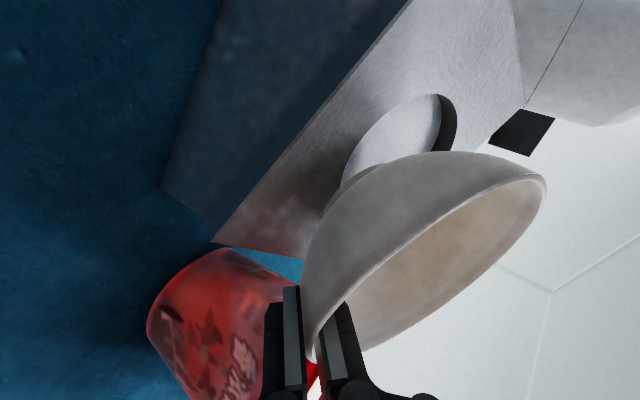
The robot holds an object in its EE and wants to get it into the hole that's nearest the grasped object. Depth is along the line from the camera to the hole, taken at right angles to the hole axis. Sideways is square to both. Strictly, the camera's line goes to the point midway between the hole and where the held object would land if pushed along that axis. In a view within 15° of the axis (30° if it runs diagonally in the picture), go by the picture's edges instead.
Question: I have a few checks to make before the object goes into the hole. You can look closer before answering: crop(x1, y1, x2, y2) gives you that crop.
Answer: crop(200, 0, 550, 350)
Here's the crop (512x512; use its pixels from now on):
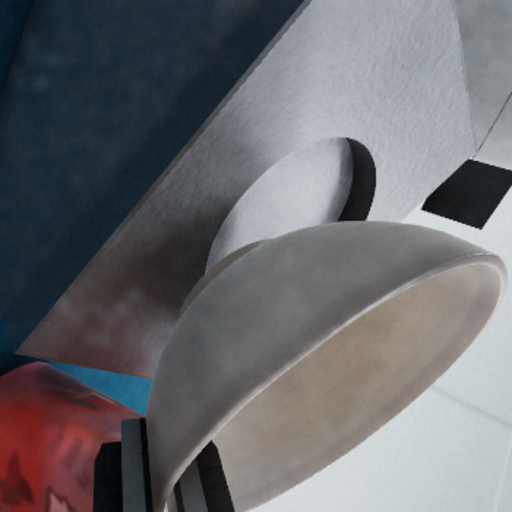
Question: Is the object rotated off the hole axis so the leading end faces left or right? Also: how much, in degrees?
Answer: left, 0.2°
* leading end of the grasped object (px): (241,300)
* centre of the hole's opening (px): (293,239)
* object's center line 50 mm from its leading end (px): (331,411)
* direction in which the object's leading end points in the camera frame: [-0.45, -0.66, 0.61]
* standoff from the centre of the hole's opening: 10 mm
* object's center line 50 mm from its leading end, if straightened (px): (331,411)
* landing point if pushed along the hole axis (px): (227,283)
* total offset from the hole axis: 31 mm
